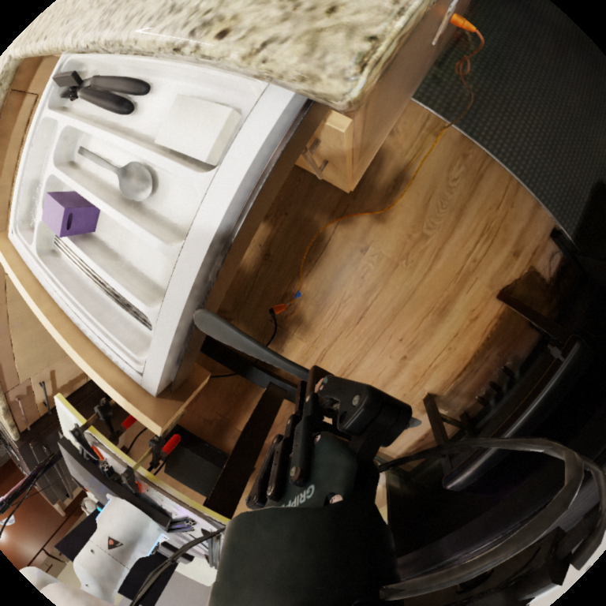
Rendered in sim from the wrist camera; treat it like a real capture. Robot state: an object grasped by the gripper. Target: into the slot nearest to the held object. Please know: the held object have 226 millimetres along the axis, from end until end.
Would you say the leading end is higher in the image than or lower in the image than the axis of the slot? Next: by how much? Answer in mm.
higher, 2.9 mm

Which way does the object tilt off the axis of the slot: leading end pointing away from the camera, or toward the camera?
toward

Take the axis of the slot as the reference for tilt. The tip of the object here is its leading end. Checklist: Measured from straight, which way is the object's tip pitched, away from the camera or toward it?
The tip is pitched 8° toward the camera.
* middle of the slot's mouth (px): (69, 221)
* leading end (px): (194, 313)
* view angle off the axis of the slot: 39°
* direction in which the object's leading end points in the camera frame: [-0.86, -0.50, -0.14]

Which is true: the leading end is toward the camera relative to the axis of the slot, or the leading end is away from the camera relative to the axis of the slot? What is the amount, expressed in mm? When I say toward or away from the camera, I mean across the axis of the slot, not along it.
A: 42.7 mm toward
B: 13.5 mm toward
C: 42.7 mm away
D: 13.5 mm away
B
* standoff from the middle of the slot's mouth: 195.9 mm
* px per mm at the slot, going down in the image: 0.9
